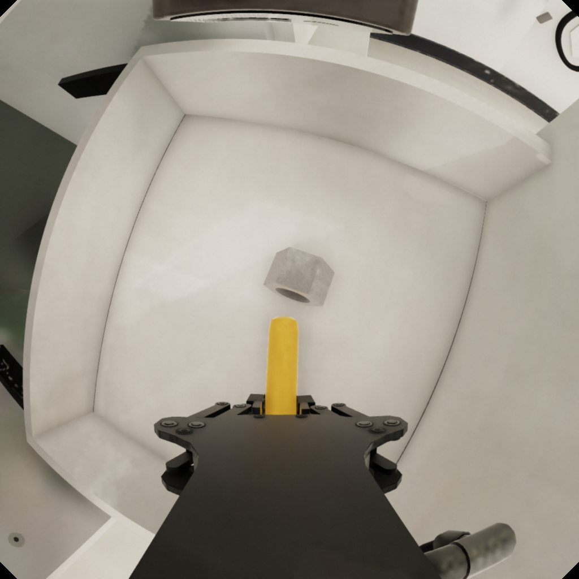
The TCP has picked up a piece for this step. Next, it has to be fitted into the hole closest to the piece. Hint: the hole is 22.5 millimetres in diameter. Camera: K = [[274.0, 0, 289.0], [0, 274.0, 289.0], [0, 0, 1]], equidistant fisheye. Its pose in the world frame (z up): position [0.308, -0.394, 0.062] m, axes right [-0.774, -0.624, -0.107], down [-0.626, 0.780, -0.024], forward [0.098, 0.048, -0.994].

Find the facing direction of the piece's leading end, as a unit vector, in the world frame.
[0.60, -0.77, -0.22]
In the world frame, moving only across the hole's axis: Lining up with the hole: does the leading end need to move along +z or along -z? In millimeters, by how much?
Hard to tell from this view: somewhere between 5.0 mm -z and 8.0 mm +z. A closer look or another angle would help.
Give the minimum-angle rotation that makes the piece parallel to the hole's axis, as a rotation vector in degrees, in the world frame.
[-1, 4, -18]
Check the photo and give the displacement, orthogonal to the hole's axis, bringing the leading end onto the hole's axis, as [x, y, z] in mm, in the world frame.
[-0.1, -0.2, 0.6]
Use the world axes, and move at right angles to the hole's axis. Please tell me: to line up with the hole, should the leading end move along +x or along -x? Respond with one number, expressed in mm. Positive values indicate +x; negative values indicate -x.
-0.1
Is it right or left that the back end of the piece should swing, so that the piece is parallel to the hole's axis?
left
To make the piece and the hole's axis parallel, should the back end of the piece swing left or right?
left
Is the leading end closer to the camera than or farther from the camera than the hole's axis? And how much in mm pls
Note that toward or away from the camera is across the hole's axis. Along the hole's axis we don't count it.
Hard to tell from this view: probably between 8.0 mm closer and 5.0 mm farther. A closer look or another angle would help.
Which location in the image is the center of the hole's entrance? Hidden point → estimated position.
[292, 295]
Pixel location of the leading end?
[284, 317]
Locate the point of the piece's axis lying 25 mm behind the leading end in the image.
[282, 358]
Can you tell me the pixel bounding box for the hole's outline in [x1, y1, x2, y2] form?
[275, 287, 309, 302]
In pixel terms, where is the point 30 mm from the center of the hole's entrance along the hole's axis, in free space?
[274, 341]
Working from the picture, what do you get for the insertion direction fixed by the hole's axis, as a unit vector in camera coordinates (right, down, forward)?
[0.35, -0.91, 0.22]
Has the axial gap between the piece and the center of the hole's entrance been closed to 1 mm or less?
no
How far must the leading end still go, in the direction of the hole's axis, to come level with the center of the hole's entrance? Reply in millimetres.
14.2 mm
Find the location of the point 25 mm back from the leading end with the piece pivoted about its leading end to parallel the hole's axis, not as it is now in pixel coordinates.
[269, 356]
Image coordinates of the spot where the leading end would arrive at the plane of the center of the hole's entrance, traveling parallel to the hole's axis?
[292, 295]
